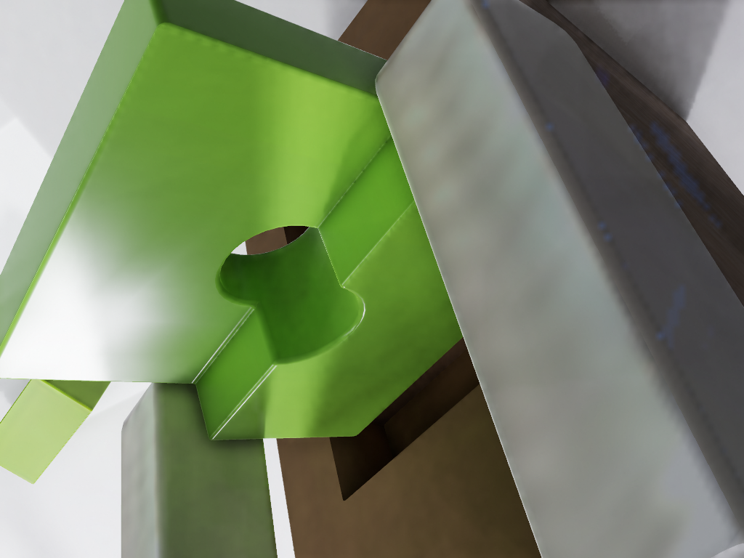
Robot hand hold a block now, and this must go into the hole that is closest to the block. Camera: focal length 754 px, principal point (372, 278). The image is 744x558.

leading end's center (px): (436, 291)
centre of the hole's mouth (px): (435, 356)
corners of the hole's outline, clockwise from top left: (322, 406), (537, 195), (592, 285), (343, 502)
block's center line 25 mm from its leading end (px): (310, 273)
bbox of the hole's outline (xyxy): [322, 195, 592, 502]
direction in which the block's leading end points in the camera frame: [0.76, 0.11, 0.64]
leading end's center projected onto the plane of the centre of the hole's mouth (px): (476, 309)
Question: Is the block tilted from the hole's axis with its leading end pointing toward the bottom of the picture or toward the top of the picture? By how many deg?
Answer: 12° up
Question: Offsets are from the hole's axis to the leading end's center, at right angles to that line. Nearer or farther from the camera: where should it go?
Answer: farther
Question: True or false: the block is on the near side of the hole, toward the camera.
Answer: True
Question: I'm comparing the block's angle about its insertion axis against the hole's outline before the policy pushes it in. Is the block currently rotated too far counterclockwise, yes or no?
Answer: No.
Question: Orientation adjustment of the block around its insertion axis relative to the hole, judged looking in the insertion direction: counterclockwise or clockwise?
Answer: counterclockwise
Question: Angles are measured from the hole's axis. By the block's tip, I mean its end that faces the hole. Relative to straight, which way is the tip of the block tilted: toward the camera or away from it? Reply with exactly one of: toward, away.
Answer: away
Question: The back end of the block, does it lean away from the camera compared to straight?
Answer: No
